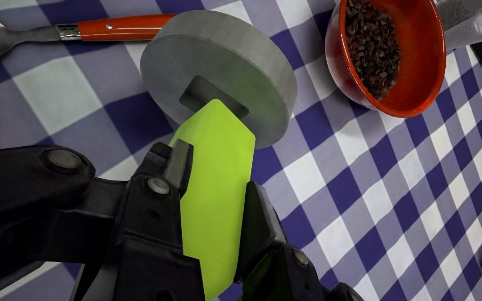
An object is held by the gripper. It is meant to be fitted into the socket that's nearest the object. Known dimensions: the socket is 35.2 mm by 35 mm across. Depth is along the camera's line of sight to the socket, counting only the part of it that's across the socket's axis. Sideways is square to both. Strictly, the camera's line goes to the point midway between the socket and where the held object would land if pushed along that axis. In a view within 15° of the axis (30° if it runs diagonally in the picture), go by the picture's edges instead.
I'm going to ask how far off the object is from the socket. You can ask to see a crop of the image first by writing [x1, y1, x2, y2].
[110, 30, 330, 250]
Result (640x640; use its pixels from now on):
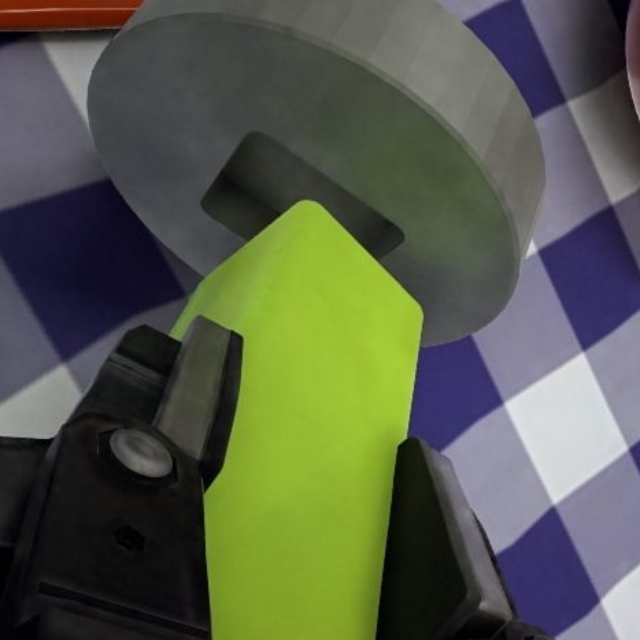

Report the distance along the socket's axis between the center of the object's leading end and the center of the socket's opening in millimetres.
12.6 mm

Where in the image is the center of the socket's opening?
[297, 221]

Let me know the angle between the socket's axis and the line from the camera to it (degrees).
57

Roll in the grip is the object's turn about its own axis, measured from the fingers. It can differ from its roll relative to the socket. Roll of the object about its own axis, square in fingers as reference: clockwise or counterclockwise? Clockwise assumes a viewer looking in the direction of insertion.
Clockwise

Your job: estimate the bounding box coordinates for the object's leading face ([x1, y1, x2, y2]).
[199, 189, 428, 381]

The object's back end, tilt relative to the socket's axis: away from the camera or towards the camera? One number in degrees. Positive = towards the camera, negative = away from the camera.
25

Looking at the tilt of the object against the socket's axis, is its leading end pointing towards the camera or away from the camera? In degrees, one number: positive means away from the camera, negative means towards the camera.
25

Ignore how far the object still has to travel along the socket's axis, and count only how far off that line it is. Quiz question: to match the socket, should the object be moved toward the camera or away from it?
Toward it

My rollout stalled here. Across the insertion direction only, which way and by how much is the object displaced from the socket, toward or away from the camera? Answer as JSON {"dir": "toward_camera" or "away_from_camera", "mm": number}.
{"dir": "away_from_camera", "mm": 1.6}

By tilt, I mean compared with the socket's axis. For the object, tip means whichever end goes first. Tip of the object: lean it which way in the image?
Right

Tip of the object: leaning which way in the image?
Left

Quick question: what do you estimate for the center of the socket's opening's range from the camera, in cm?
15.0 cm

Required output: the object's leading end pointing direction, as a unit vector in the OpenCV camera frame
[0.13, -0.62, 0.77]

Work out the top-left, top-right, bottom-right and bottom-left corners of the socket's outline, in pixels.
[252, 123], [411, 236], [331, 295], [195, 207]

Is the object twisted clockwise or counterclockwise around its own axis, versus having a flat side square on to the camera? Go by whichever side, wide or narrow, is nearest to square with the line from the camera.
Clockwise

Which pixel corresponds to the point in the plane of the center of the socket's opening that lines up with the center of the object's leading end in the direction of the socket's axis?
[336, 246]

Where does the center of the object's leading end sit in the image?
[312, 295]

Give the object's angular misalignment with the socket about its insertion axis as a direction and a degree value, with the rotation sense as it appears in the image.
clockwise 11 deg

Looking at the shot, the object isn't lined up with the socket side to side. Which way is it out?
Right

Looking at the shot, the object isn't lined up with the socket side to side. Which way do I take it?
Left

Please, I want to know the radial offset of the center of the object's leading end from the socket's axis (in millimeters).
9.5
